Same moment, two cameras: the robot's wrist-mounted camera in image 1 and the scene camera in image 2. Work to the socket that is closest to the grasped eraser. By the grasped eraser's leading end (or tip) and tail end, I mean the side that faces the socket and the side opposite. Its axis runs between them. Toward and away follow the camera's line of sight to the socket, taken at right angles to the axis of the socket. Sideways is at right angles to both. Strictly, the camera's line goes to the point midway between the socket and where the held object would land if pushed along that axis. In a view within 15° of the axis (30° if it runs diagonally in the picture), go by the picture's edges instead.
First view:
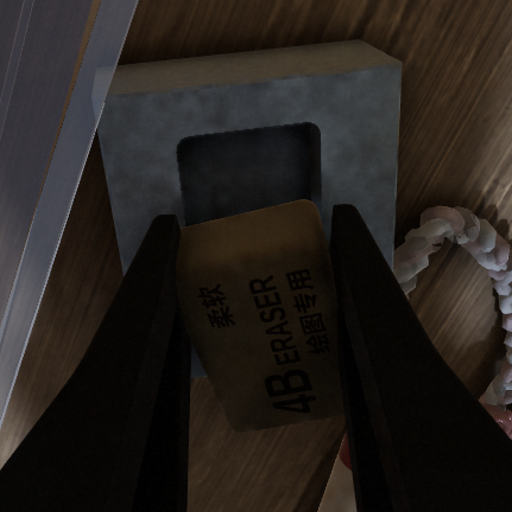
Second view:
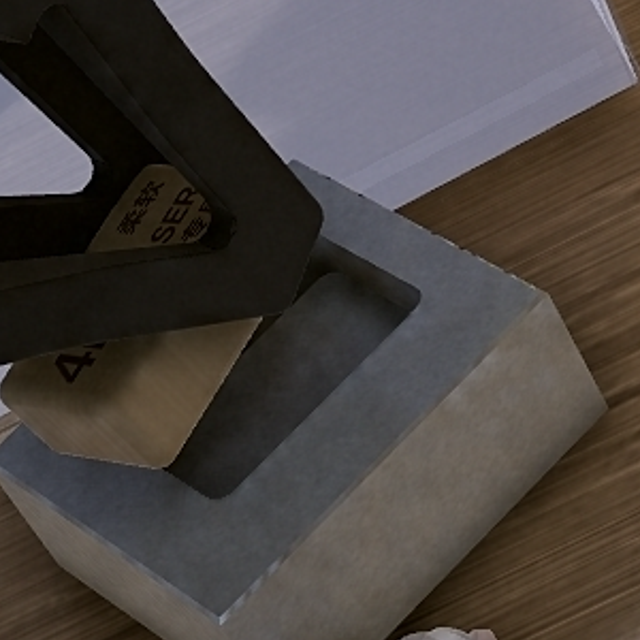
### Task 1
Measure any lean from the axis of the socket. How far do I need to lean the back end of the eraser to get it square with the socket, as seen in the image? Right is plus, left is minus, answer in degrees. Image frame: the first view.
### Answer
12°
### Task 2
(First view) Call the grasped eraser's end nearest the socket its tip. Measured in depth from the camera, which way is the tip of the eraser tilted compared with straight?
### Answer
Toward the camera
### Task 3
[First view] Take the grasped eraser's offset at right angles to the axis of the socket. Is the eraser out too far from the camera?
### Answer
Yes
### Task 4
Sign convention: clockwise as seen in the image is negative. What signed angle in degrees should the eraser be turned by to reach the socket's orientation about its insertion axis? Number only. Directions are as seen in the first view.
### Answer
-13
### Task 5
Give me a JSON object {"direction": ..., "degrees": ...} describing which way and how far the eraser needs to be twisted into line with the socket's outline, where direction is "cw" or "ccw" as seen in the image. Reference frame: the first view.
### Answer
{"direction": "cw", "degrees": 13}
